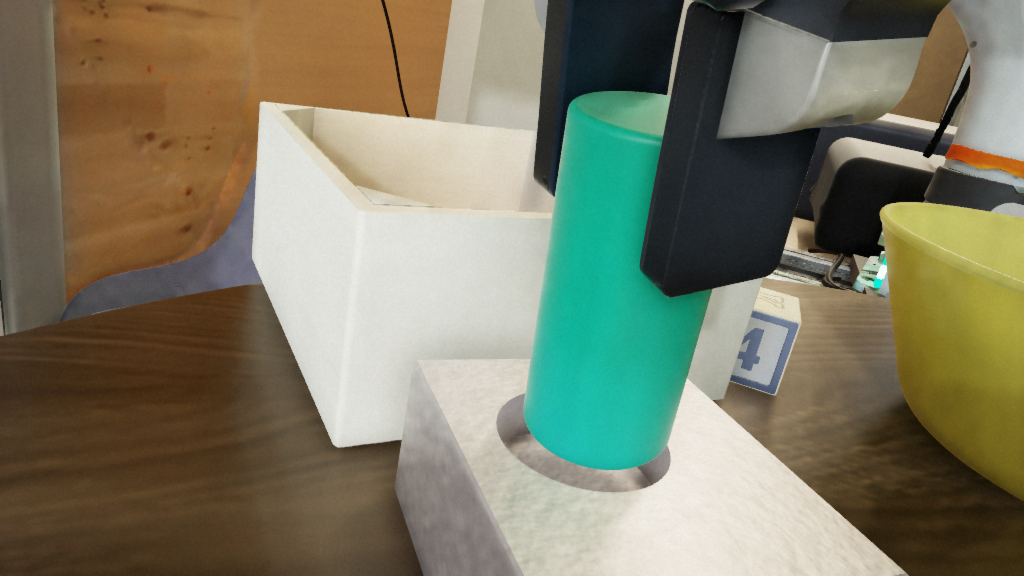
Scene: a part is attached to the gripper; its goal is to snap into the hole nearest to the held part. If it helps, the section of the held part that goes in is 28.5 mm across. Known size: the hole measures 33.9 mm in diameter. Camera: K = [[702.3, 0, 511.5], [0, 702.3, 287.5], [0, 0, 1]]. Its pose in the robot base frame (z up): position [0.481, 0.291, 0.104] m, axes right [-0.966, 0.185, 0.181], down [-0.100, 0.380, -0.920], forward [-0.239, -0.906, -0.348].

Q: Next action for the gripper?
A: Swing the part's tail end 2.4° right and 8.6° away from the camera, pivoting on its lower end. Shift the part 2 mm toward the camera. Then push it straight in.
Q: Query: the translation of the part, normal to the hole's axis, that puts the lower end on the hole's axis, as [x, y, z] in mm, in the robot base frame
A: [2.4, 1.6, 0.0]
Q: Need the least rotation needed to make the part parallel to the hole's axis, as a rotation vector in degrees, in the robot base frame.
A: [7, -6, 0]
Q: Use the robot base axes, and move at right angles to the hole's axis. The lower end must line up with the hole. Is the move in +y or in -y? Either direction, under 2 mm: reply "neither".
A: neither
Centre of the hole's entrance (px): (583, 435)
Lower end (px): (595, 420)
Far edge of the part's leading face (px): (605, 379)
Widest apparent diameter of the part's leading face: 149 px
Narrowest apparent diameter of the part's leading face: 92 px
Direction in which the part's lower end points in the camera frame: [-0.10, 0.87, 0.48]
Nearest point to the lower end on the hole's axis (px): (586, 424)
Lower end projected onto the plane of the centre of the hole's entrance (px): (592, 431)
